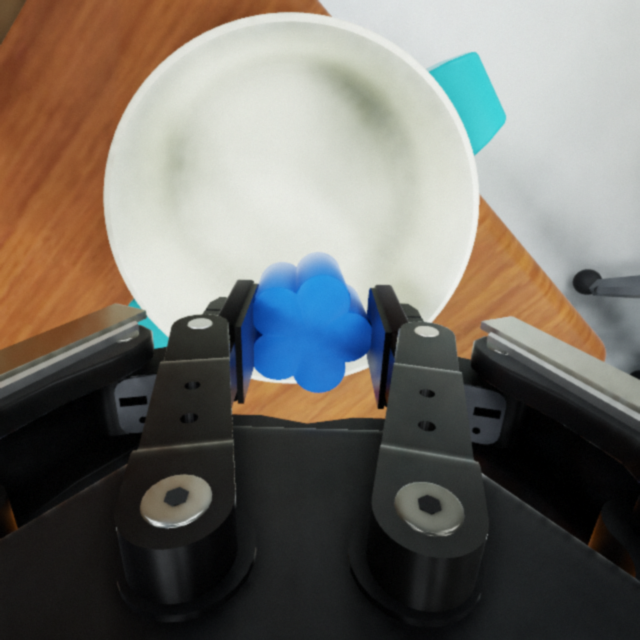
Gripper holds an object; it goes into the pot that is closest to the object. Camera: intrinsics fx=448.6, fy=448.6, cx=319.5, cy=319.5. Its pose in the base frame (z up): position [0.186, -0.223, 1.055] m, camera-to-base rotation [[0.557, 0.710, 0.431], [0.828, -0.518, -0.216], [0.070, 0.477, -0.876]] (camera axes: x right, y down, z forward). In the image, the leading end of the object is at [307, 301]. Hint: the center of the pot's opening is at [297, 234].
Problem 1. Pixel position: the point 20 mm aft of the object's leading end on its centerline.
[308, 319]
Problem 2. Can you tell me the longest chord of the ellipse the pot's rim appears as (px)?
361
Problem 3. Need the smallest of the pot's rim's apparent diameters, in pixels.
354
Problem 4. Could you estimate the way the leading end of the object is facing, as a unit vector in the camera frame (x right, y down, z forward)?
[-0.04, -0.33, 0.94]
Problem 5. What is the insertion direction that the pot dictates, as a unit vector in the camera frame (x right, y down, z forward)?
[-0.07, -0.48, 0.88]
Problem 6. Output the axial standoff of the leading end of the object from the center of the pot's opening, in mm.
6.8
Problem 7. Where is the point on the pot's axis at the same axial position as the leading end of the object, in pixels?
[297, 240]
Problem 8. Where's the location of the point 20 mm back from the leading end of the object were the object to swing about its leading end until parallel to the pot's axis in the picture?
[309, 328]
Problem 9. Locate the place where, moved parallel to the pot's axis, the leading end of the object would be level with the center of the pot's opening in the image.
[306, 294]
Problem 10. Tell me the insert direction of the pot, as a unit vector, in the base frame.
[0.00, 0.00, -1.00]
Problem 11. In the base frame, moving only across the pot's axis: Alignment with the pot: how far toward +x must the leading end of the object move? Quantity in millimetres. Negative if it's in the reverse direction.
-21.3
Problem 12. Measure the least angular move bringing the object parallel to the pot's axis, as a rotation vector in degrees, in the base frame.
[4, 8, 0]
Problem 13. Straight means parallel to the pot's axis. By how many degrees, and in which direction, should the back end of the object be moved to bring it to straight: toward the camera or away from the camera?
9.3°, away from the camera
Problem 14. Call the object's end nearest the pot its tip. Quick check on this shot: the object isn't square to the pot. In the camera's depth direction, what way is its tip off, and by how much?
Away from the camera, 9.3°
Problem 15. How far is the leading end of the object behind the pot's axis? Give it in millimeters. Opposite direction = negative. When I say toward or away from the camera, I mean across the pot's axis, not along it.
23.9
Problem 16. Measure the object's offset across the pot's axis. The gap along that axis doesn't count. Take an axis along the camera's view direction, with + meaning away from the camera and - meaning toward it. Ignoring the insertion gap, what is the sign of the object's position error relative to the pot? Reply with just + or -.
+
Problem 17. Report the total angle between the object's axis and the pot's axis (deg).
9.3
